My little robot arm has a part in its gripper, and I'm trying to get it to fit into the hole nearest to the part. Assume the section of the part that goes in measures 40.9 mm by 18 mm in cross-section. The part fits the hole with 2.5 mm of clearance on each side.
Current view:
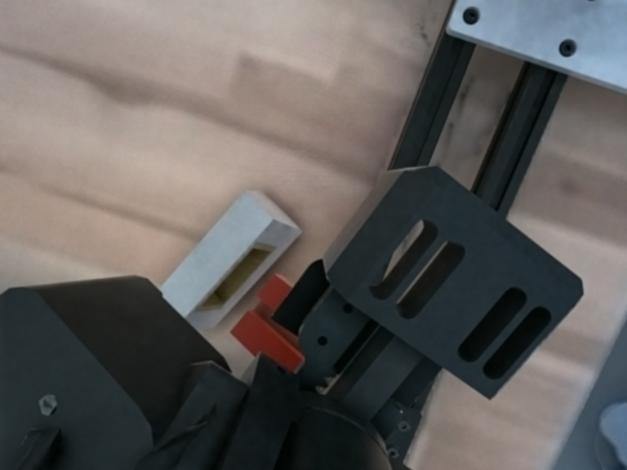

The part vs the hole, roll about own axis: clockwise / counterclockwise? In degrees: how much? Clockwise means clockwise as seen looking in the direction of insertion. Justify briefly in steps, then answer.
Across its leading end, its midline runs from [234, 329] to [277, 274]
Matched to the hole, that would run from [236, 328] to [276, 274]
So it's rolled about 8° clockwise
=> clockwise, 8°

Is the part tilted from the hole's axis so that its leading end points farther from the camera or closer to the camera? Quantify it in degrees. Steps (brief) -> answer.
If it were straight, the part would be seen about 73° from end-on
It's seen about 76° from end-on
Its rear end leans 76 - 73 = 3° farther from the camera, so its leading end points closer to the camera
=> closer, 3°

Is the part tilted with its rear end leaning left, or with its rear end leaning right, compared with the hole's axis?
right

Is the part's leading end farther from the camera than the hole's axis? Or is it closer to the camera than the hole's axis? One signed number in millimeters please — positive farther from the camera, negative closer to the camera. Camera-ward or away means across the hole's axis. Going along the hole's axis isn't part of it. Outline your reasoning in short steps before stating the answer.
Leading end at [256, 301], hole at [237, 278]
Gap along the axis ≈ 18.4 mm
Pushed straight in, it lands at [237, 278]
Its miss has a component of 0.2 px farther from the camera
Scale that way ≈ 0.63 px/mm
Offset = 0.2 / 0.63 = 0.3 mm
=> 0.3

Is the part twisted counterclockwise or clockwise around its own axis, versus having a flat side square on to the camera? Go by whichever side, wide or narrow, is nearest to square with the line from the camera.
counterclockwise
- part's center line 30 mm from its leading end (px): [296, 336]
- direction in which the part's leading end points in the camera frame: [-0.77, -0.60, 0.23]
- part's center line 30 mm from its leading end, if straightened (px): [290, 342]
